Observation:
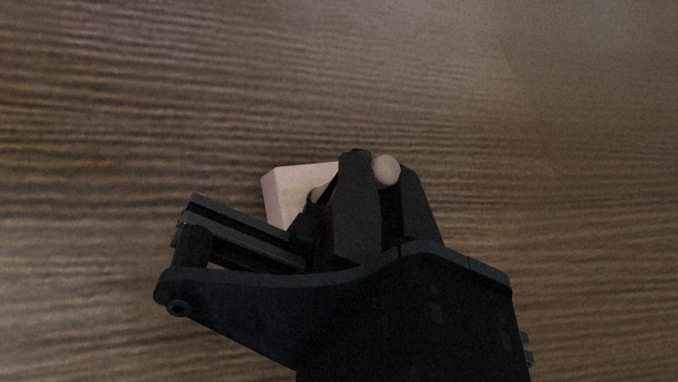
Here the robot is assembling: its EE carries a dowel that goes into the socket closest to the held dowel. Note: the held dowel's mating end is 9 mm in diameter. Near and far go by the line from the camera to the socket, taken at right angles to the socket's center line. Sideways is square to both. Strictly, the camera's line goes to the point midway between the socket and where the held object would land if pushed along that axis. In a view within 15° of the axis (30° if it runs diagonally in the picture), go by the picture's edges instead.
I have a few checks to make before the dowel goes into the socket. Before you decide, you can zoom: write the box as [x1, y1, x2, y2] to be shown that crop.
[270, 150, 370, 250]
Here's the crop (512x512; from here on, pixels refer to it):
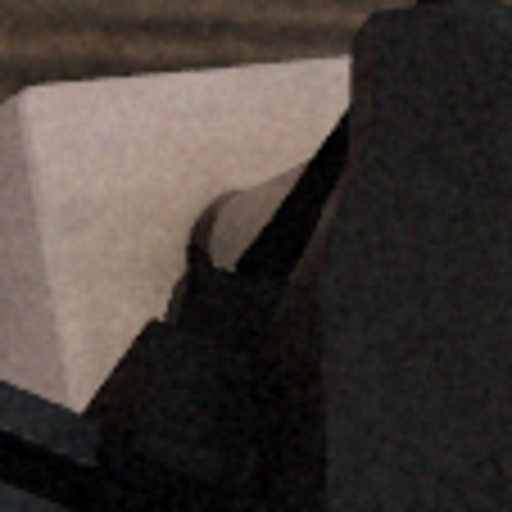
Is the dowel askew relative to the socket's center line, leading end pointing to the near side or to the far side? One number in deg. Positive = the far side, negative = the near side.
3.2
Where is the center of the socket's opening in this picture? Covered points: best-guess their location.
[255, 259]
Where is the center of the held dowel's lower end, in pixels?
[270, 251]
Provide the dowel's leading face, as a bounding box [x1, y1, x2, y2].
[209, 187, 329, 315]
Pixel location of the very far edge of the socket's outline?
[312, 232]
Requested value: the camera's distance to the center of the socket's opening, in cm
23.0 cm
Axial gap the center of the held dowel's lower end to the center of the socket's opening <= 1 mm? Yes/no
no
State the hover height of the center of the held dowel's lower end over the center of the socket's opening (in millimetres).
3 mm
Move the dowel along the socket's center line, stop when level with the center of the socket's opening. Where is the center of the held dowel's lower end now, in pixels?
[251, 260]
